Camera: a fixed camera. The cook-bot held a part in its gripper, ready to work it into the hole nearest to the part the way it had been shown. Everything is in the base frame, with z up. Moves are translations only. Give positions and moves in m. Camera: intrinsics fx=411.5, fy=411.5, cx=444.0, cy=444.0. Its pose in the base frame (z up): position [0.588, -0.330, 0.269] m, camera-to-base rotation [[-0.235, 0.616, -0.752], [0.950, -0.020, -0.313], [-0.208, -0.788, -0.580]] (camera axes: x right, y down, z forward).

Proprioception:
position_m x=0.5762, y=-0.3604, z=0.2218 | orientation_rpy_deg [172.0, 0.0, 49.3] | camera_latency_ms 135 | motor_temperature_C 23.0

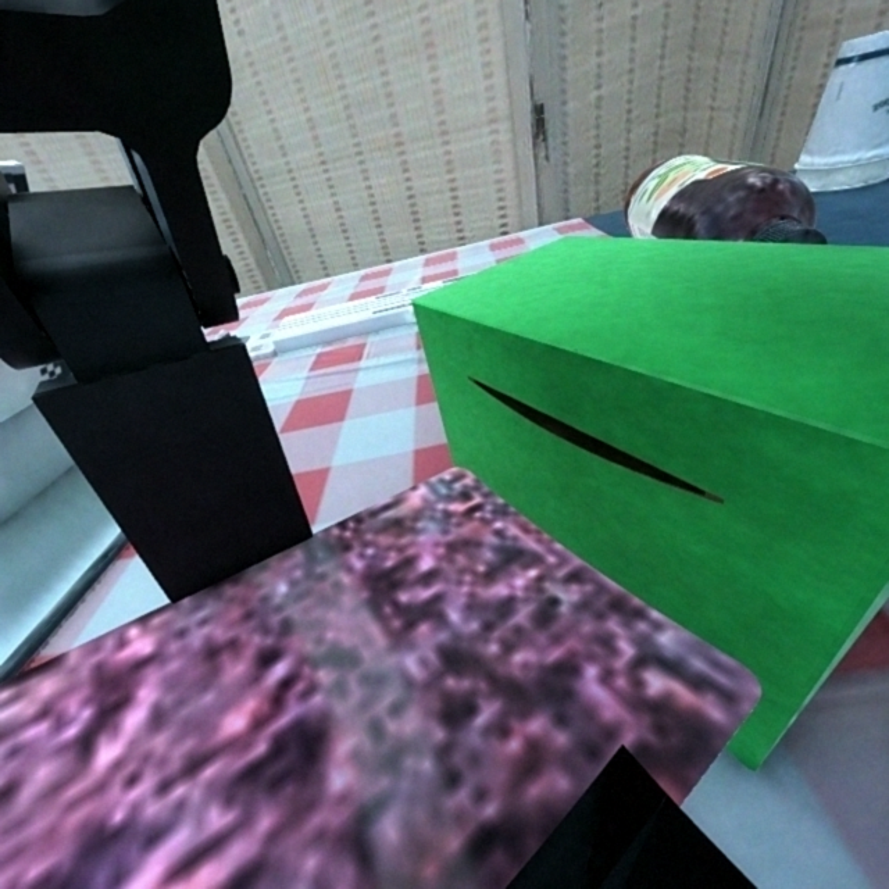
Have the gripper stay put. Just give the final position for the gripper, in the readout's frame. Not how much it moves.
x=0.5762, y=-0.3604, z=0.2218
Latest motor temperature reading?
23.0 C
